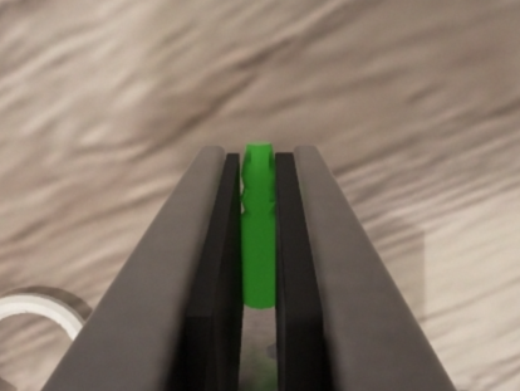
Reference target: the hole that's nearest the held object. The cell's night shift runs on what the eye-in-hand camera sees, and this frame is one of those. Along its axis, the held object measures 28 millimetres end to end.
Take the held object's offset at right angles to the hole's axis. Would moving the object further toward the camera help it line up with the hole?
Yes

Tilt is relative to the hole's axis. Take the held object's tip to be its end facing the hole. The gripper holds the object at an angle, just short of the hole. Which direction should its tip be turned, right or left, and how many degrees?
Right, 4 degrees

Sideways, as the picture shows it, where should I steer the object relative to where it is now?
Further right

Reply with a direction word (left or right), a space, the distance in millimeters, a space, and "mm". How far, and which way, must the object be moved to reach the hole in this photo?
right 4.4 mm

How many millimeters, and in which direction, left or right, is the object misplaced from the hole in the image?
4.4 mm, left

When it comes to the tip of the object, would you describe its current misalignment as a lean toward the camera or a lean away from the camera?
Away

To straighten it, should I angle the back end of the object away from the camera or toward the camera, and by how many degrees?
Away from the camera, 9 degrees
